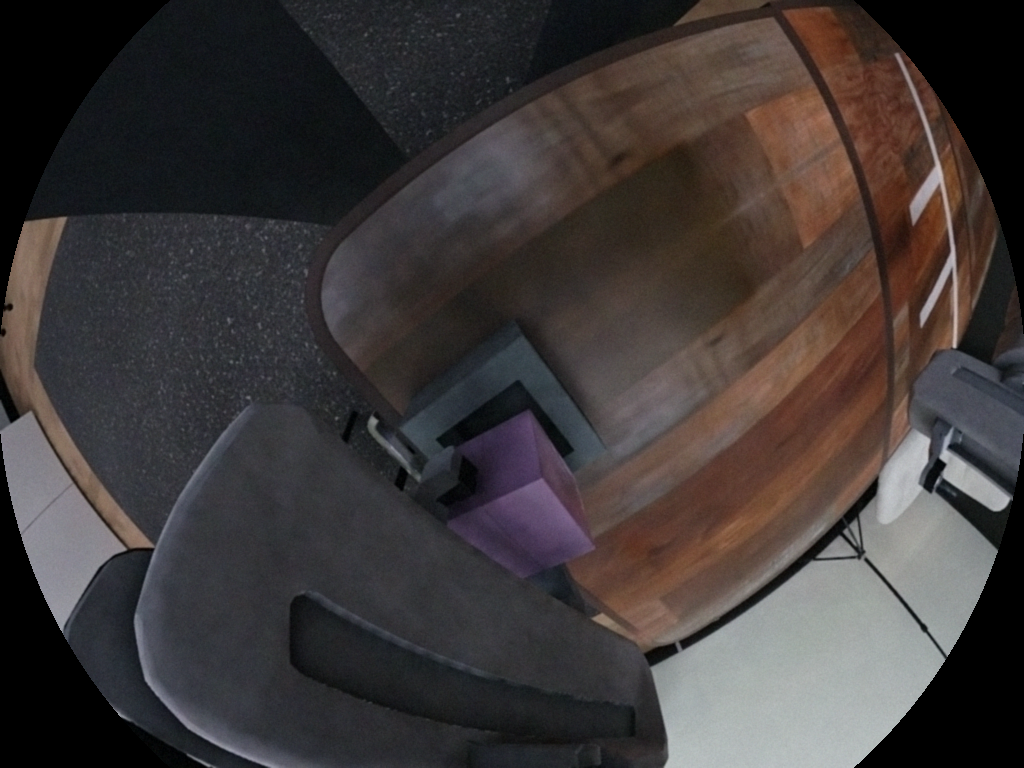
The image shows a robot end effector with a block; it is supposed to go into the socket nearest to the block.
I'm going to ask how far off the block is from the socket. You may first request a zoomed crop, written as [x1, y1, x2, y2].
[340, 340, 590, 590]
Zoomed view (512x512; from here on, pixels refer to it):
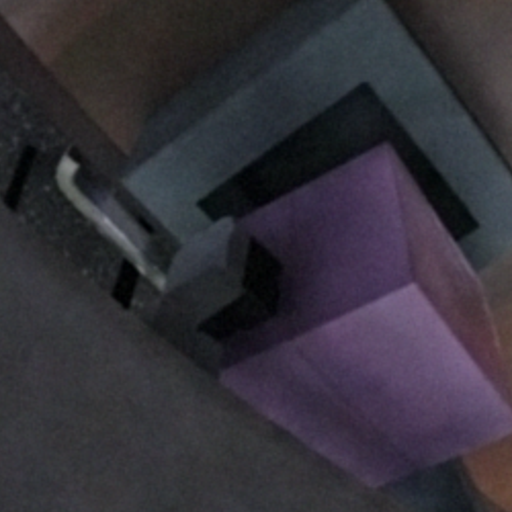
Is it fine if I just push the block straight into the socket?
No. Tilt the block's tail end 3° right and 3° towards the camera, pivoting on its leading end. Turn it 6° counterclockwise, as seen from its tail end. Move the block 9.9 mm towards the camera. Then slide it straight in.
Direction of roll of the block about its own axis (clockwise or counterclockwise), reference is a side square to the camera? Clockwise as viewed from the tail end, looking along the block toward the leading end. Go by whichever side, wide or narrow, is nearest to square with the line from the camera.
Counterclockwise
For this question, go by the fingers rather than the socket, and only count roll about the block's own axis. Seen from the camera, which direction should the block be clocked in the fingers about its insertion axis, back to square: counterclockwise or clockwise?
counterclockwise
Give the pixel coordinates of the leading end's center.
(348, 260)
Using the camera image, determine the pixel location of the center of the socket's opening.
(341, 216)
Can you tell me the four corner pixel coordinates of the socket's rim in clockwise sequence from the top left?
(195, 203), (365, 79), (481, 226), (322, 329)
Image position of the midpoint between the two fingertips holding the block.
(328, 333)
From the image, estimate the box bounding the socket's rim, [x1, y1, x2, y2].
[195, 79, 481, 329]
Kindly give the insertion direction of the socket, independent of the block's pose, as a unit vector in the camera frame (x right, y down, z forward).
[-0.10, -0.36, 0.93]
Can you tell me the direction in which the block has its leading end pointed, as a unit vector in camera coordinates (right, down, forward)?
[-0.05, -0.42, 0.91]
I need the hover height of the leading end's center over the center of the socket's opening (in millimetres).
4.7 mm
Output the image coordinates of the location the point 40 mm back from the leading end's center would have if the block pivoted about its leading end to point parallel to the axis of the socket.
(366, 370)
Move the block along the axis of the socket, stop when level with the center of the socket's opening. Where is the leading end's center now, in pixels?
(346, 249)
